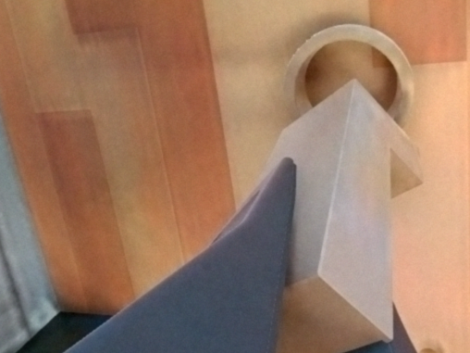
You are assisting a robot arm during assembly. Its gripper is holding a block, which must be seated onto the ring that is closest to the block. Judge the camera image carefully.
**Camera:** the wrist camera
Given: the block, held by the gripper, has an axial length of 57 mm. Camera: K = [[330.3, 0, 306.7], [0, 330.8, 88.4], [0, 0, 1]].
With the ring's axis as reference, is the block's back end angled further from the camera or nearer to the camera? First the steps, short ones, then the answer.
Leading end at (348, 138)
50 mm back along its center line: (318, 311)
If it were straight, that would be at (324, 252)
The difference has a component of 66.4 px further from the camera
At about 5.14 px/mm, that's 66.4 / 5.14 = 12.9 mm
Its back end leans asin(12.9 / 50) = 15° that way, so its leading end points nearer to the camera
=> Further
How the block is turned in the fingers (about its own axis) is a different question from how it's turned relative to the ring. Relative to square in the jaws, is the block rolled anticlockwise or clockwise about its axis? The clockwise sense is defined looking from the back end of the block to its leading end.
Clockwise
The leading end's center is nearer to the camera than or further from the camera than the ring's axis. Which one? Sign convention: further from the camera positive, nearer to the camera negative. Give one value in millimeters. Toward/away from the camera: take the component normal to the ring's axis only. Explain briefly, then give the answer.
Leading end at (348, 138), ring at (346, 93)
Gap along the axis ≈ 5.3 mm
Pushed straight on, it lands at (349, 132)
Its miss has a component of 37.3 px further from the camera
Scale that way ≈ 3.08 px/mm
Offset = 37.3 / 3.08 = 12.1 mm
=> 12.1
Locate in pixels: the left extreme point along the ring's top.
(283, 76)
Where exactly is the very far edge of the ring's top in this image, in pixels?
(331, 152)
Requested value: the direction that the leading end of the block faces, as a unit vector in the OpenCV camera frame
[0.21, -0.45, 0.87]
